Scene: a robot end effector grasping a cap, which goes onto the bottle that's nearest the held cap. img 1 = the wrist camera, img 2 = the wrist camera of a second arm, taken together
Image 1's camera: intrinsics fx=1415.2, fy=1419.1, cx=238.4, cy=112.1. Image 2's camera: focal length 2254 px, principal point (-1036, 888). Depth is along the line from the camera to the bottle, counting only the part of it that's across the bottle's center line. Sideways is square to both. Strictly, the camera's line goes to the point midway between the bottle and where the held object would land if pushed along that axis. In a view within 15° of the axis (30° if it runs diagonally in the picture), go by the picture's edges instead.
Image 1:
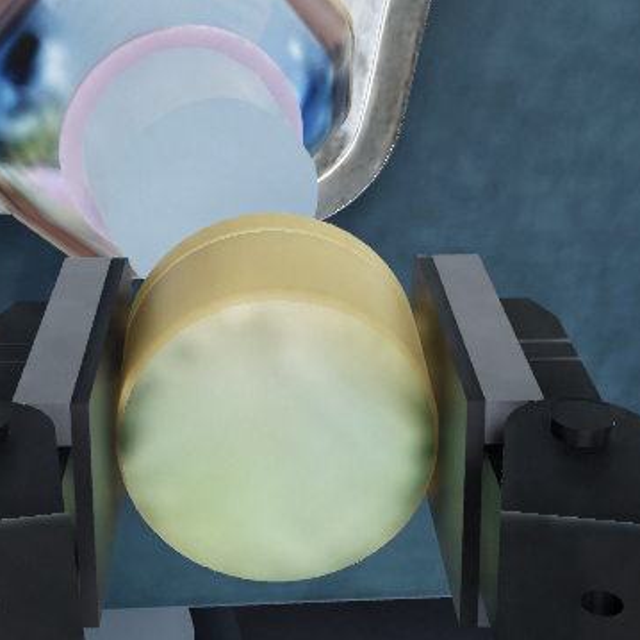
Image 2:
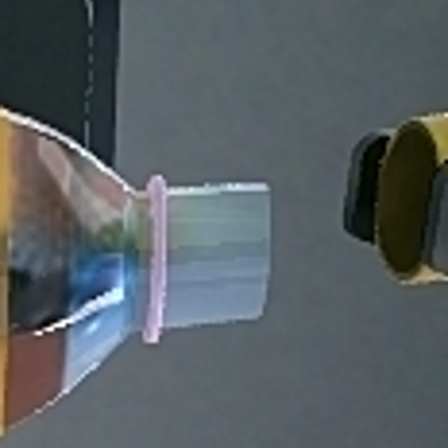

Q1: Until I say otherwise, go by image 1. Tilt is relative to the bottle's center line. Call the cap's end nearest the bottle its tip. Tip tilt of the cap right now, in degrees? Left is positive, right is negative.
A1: -11°
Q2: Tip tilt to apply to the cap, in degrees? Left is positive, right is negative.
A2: +11°
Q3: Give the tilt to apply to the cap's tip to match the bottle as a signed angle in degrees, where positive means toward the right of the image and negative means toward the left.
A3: -11°
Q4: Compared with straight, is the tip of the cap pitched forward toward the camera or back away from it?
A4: The tip is pitched back away from the camera.
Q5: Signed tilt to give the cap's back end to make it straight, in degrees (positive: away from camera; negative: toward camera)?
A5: +7°
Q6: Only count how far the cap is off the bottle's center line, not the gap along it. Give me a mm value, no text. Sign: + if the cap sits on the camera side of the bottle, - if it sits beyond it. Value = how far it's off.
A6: -7
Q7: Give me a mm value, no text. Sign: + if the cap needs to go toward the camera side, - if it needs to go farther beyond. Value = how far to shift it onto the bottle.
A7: 7
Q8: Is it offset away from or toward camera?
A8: Away
